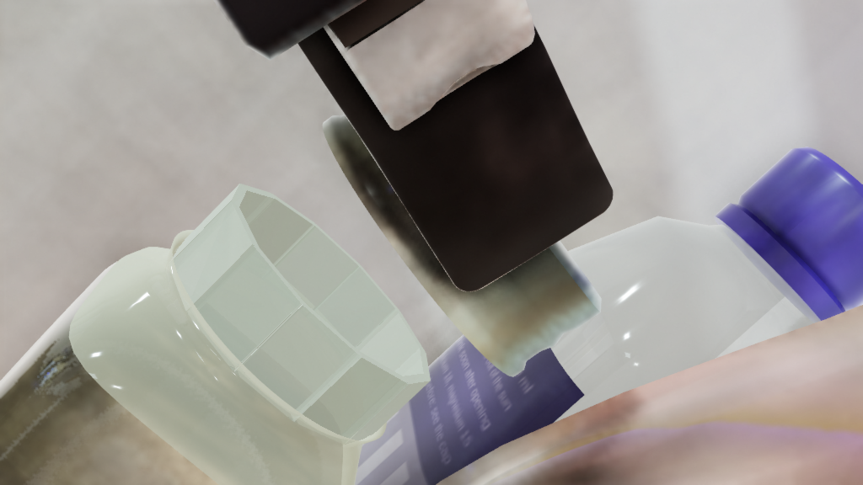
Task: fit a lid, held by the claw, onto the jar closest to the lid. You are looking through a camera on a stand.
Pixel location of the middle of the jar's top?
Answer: [335, 281]
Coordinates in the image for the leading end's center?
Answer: [420, 248]
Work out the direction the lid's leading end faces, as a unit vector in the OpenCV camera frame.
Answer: [-0.80, 0.59, 0.12]
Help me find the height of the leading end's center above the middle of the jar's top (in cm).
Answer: 1.2 cm
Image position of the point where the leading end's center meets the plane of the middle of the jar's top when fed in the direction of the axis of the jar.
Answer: [362, 305]
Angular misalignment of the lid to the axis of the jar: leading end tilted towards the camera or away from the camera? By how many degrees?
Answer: towards, 1.8°
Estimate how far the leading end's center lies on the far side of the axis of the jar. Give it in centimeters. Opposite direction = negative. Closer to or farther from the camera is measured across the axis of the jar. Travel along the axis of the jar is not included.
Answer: 0.2
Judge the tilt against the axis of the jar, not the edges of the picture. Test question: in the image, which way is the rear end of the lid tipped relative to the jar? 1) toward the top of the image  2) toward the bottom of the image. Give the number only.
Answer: 2
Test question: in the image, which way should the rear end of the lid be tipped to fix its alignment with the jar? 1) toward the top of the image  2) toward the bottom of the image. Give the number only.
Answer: 1
